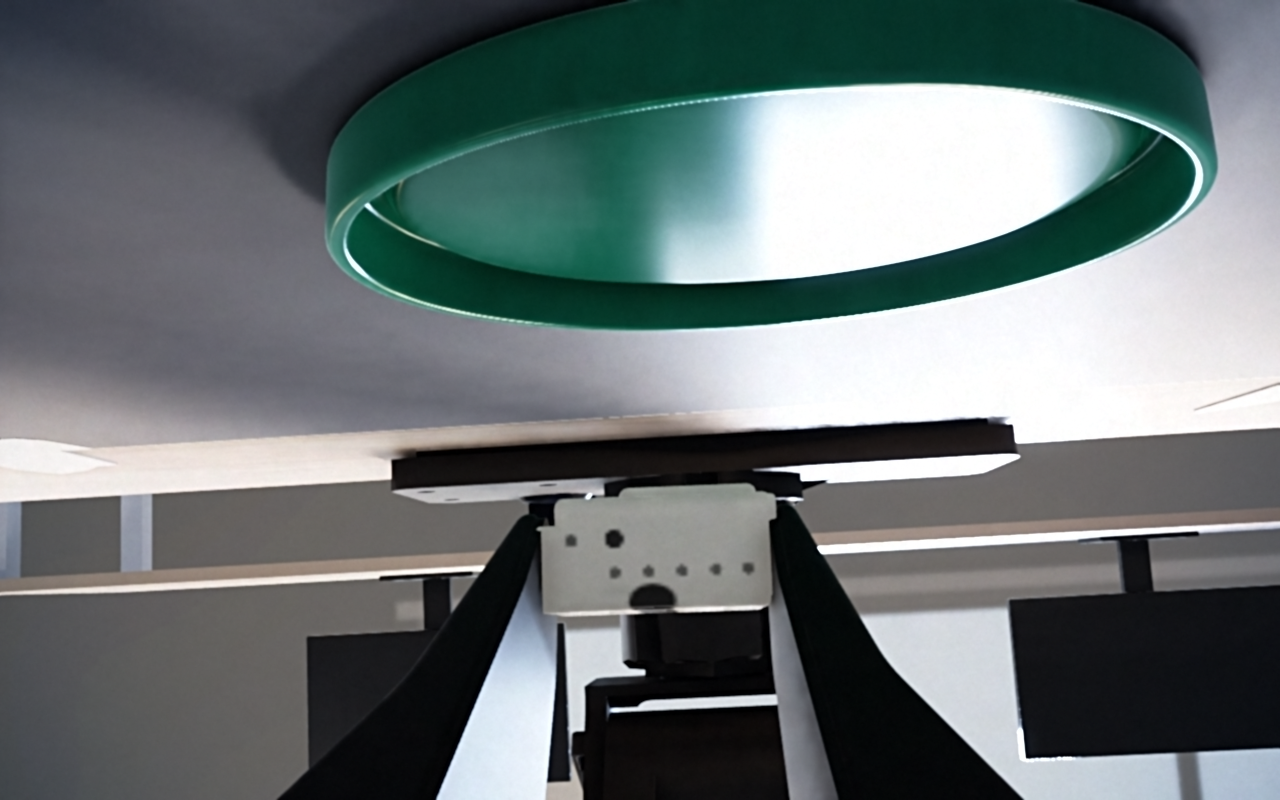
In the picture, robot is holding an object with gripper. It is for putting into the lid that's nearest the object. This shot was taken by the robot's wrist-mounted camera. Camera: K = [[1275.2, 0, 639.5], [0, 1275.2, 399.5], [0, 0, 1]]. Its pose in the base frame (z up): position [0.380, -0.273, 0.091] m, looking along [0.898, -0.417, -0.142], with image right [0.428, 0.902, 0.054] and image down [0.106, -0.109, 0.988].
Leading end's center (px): (667, 495)
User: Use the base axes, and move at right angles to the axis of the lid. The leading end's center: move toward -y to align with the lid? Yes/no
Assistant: No
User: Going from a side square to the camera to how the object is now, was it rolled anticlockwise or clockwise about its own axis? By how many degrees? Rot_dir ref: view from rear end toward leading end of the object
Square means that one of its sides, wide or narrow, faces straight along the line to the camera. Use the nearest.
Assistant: Anticlockwise, 2°
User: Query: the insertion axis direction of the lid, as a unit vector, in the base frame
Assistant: [0.00, 0.00, -1.00]
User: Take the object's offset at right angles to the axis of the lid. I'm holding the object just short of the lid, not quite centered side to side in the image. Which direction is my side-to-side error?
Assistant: Leftward.
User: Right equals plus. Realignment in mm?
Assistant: 11.9 mm
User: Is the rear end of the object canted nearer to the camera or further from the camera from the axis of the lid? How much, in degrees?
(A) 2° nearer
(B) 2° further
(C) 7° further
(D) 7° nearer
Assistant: A
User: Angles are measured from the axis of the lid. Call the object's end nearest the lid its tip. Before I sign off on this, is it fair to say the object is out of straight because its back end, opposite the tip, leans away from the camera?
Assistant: No
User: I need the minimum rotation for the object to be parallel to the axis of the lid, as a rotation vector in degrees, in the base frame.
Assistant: [0, 2, 0]
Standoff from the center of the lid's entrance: 25.8 mm
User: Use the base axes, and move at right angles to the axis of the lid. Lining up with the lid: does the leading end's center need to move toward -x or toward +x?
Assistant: -x
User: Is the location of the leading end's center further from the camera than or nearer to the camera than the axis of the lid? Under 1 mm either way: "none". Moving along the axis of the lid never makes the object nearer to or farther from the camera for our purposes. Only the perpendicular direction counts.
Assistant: Further
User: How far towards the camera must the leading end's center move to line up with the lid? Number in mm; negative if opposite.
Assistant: 9.0
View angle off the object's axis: 84°
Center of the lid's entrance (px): (759, 246)
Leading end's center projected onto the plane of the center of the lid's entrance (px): (654, 273)
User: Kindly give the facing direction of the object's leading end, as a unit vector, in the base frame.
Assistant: [0.04, 0.00, -1.00]
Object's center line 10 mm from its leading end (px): (670, 584)
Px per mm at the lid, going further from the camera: 2.4
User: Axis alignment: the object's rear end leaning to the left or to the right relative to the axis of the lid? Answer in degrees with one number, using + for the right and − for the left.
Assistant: -1
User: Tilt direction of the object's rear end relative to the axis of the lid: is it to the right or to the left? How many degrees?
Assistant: Left, 1°
